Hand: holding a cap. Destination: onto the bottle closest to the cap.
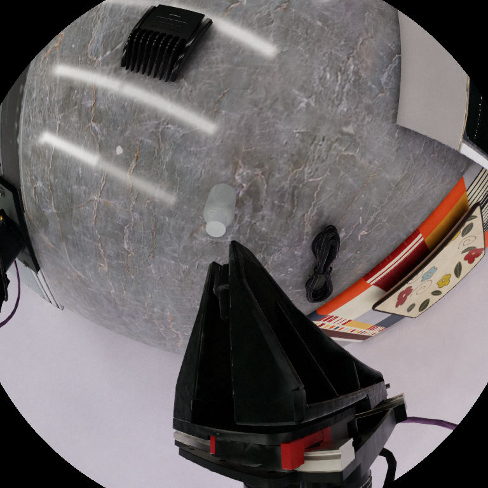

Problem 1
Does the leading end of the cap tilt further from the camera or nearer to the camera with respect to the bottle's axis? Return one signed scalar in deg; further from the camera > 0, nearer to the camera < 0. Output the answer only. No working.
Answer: 0
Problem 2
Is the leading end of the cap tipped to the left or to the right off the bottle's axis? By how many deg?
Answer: 0°
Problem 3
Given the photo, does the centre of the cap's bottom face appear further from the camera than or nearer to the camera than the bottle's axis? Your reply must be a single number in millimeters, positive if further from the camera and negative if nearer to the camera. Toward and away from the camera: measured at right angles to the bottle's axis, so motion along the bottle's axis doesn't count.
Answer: 5.0
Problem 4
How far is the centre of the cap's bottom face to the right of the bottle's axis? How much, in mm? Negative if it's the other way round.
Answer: 11.1
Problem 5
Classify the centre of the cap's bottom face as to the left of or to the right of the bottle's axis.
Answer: right
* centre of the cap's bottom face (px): [231, 273]
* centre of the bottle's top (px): [215, 229]
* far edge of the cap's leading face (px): [229, 282]
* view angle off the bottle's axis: 38°
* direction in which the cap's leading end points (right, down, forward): [0.00, -0.66, 0.75]
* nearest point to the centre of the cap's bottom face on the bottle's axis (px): [209, 264]
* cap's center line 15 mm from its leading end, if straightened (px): [229, 299]
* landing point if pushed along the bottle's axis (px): [233, 238]
